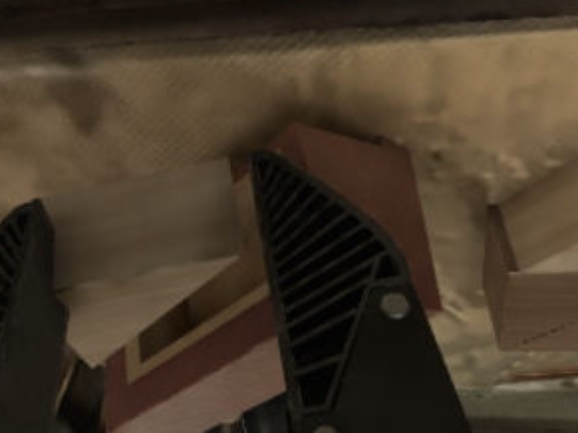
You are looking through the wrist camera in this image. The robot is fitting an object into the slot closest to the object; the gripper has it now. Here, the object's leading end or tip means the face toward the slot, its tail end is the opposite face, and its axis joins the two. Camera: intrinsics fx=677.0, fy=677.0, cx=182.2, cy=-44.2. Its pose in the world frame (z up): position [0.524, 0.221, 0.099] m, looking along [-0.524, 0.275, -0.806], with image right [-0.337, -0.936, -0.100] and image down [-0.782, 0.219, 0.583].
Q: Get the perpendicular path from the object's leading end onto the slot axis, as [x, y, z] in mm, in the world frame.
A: [-9.5, 16.2, -8.8]
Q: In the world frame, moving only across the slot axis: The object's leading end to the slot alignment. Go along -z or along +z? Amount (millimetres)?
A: -z, 8.8 mm
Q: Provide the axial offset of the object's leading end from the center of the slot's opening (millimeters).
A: 27.1 mm
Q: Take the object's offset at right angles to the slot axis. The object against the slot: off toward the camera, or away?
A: toward the camera
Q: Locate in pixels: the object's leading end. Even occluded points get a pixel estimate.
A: (156, 269)
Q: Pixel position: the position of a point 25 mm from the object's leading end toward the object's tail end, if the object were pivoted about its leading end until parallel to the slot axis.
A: (68, 257)
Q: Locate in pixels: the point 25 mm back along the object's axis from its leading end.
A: (68, 253)
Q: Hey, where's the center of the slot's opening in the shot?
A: (198, 273)
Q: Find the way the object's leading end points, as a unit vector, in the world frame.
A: [-0.78, -0.59, -0.22]
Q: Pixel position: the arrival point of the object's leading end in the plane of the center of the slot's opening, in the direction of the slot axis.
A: (240, 280)
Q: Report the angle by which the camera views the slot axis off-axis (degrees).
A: 56°
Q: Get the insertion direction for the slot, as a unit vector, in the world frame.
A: [-0.77, -0.59, -0.26]
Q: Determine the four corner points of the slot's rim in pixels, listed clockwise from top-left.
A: (134, 276), (263, 173), (285, 269), (140, 364)
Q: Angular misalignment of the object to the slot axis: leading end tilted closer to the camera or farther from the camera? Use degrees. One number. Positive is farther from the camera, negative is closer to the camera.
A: 0
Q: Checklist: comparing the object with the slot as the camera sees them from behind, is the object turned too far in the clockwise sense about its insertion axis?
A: No
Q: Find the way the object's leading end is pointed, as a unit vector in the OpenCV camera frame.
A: [0.83, 0.35, 0.43]
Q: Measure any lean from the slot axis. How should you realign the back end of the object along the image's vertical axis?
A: Tilt it down
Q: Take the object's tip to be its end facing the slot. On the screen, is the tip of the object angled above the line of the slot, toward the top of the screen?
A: No
